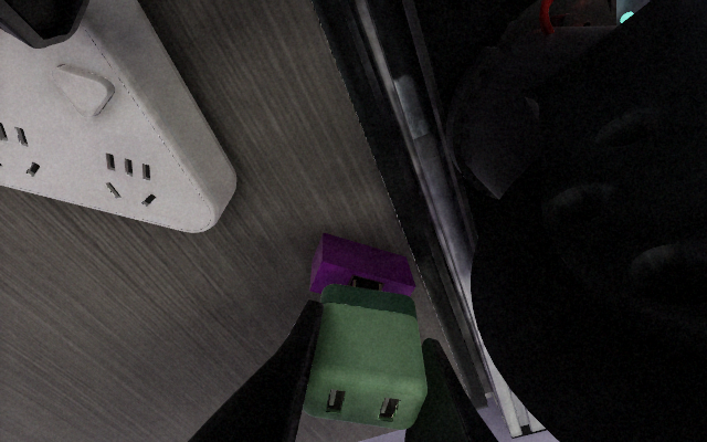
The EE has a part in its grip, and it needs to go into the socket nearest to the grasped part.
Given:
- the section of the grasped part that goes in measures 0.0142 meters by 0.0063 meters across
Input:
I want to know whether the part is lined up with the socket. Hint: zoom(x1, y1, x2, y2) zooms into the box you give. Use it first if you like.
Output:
zoom(310, 230, 460, 380)
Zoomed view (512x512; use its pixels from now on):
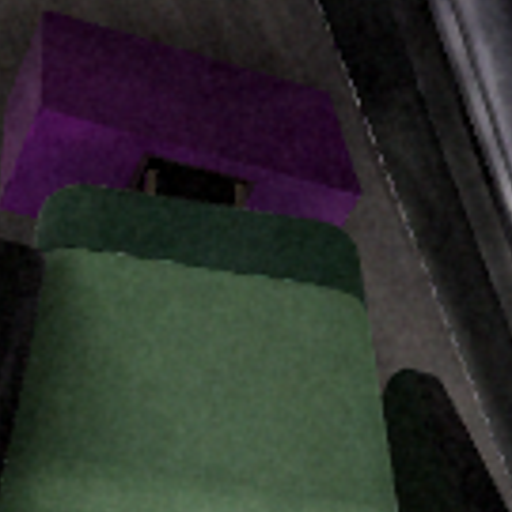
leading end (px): (192, 190)
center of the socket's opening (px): (189, 189)
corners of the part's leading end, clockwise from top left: (147, 165), (244, 181), (236, 214), (140, 198)
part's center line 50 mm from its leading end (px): (180, 497)
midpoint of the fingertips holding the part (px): (174, 401)
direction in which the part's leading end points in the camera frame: [0.06, -0.48, 0.87]
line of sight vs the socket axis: 41°
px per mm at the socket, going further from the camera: 5.0
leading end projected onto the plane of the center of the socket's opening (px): (188, 160)
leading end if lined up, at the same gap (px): (193, 220)
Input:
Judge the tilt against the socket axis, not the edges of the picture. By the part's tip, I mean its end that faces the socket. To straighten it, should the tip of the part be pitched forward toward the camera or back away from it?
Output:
The tip should be pitched forward toward the camera.
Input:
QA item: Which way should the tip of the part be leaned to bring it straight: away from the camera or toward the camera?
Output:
The tip should be leaned 2° toward the camera.
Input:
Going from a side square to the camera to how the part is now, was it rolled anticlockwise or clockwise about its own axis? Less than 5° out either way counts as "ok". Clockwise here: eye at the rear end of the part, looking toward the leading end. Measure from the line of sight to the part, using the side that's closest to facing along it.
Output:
clockwise
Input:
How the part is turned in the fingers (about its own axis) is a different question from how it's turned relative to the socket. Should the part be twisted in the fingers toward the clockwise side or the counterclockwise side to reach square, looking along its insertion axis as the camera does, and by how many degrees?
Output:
the clockwise side, 12 degrees
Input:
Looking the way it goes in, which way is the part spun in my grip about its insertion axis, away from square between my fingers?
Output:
Counterclockwise
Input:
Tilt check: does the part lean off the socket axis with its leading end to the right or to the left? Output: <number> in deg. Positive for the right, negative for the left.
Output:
7
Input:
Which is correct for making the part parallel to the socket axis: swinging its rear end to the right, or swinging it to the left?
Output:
right
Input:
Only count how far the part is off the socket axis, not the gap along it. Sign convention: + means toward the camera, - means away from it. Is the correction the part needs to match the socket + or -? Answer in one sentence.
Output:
The correction is -.
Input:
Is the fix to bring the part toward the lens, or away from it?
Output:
Away from the lens, 5.8 mm.
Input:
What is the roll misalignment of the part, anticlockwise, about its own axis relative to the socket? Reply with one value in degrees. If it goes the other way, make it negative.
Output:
12
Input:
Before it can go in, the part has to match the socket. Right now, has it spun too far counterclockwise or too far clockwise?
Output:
counterclockwise
